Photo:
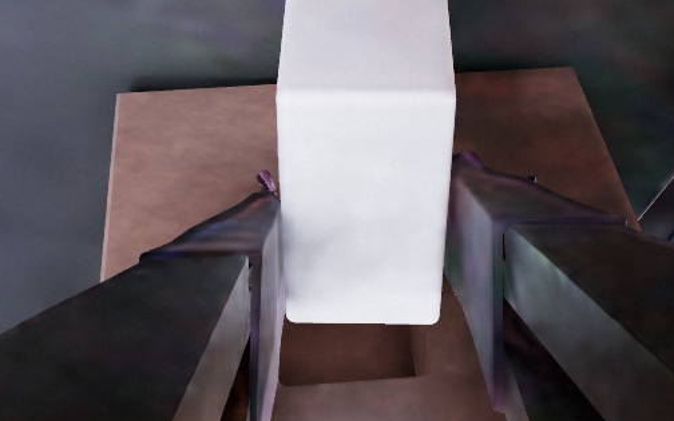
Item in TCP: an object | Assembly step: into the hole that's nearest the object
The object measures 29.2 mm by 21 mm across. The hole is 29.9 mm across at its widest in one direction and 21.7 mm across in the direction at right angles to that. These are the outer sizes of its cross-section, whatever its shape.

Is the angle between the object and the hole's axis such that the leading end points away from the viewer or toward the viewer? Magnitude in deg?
0°
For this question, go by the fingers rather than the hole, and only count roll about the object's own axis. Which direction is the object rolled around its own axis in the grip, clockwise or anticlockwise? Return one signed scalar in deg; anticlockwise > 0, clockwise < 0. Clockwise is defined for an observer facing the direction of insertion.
-4
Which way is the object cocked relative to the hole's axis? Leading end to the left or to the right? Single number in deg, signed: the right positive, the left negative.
0
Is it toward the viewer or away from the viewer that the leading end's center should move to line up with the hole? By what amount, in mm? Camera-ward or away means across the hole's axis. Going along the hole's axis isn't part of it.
0 mm
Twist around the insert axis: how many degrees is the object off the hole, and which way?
6°, clockwise
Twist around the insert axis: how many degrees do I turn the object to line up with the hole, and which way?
6°, counterclockwise
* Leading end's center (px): [363, 245]
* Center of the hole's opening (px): [345, 297]
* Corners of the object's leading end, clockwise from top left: [296, 173], [430, 175], [439, 328], [285, 326]
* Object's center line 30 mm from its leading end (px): [365, 65]
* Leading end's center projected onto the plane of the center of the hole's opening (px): [362, 296]
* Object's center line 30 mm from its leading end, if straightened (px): [364, 65]
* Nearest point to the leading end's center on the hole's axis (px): [344, 246]
